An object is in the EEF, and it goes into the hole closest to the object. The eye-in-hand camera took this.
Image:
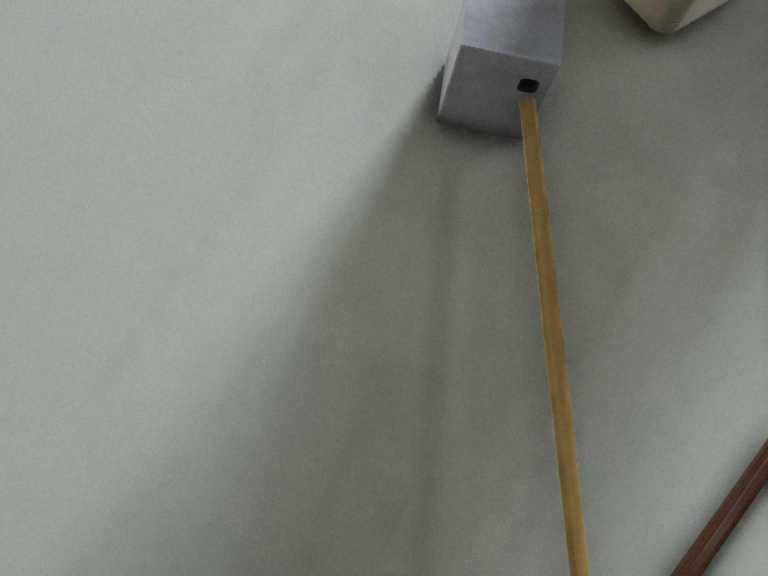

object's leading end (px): [527, 102]
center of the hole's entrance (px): [528, 85]
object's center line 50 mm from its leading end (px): [539, 210]
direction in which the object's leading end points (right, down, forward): [0.01, -0.88, 0.48]
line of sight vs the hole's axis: 50 degrees
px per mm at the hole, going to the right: 2.6
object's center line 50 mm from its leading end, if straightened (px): [516, 215]
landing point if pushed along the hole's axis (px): [529, 85]
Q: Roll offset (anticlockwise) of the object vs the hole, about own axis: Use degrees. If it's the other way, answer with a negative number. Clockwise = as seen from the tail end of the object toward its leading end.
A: 21
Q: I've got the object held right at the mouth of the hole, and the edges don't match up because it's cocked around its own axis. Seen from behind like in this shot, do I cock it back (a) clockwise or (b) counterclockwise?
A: a
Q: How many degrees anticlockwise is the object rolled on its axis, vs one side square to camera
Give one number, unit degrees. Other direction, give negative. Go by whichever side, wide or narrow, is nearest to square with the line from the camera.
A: -1
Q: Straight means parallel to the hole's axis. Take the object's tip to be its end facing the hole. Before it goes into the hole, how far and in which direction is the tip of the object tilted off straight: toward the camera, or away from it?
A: 4° away from the camera
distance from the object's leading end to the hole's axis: 1 mm
